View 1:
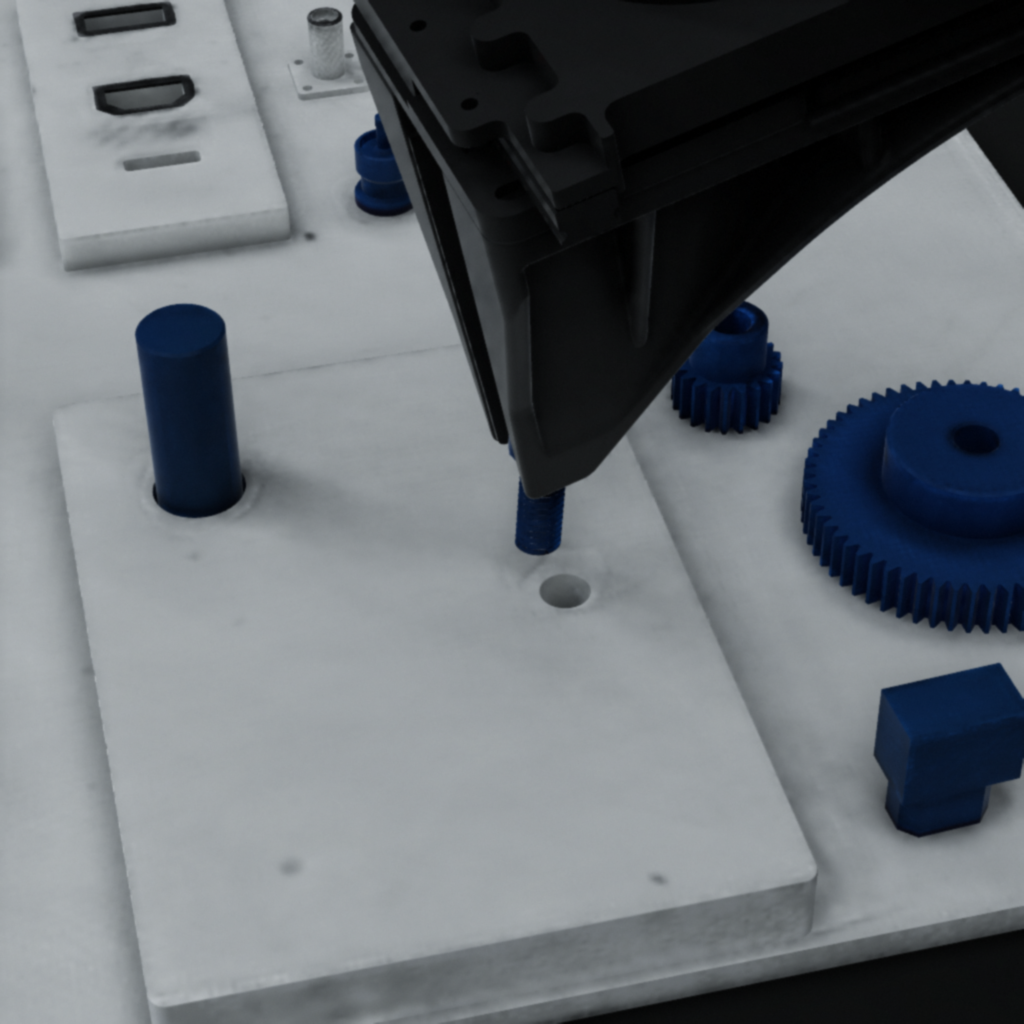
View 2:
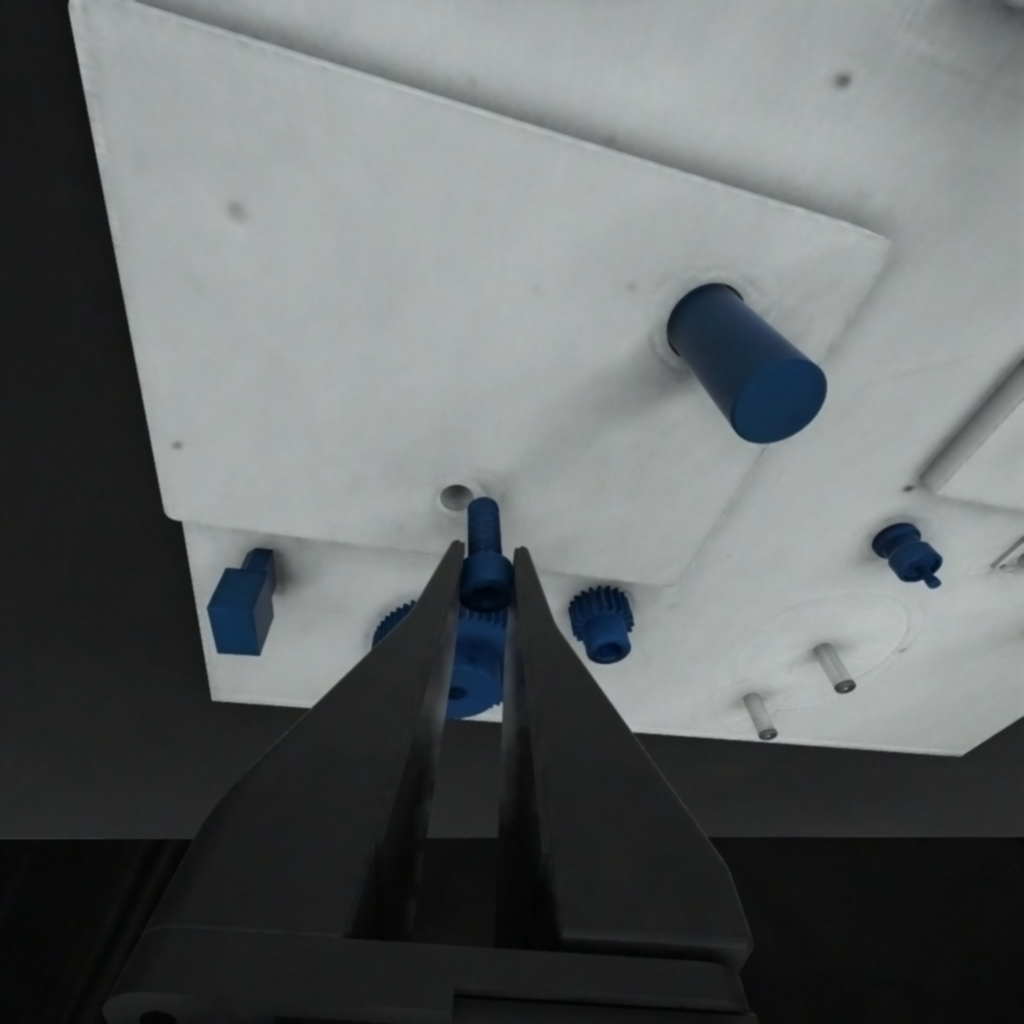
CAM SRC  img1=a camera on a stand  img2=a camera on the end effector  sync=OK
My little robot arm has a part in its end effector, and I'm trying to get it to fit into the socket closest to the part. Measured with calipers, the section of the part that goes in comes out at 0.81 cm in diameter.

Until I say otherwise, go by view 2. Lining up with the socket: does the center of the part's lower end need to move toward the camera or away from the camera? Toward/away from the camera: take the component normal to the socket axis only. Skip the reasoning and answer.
away
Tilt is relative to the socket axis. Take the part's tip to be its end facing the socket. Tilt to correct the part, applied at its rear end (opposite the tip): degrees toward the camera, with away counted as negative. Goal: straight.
4.4°
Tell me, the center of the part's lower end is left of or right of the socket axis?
right
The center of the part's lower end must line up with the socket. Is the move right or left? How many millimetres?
left, 7 mm
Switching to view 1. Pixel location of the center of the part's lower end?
(537, 541)
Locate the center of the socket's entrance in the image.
(565, 590)
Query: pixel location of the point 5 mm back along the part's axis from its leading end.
(539, 519)
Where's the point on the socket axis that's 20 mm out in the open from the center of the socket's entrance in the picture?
(565, 504)
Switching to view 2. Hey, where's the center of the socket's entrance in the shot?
(457, 498)
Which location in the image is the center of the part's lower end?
(483, 508)
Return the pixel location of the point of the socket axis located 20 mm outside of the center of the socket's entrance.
(455, 550)
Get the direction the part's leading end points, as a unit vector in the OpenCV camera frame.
[-0.07, -0.69, 0.72]
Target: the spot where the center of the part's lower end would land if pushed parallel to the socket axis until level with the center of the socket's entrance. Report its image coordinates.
(482, 492)
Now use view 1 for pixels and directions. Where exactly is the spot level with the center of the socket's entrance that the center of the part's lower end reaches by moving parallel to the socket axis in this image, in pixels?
(538, 570)
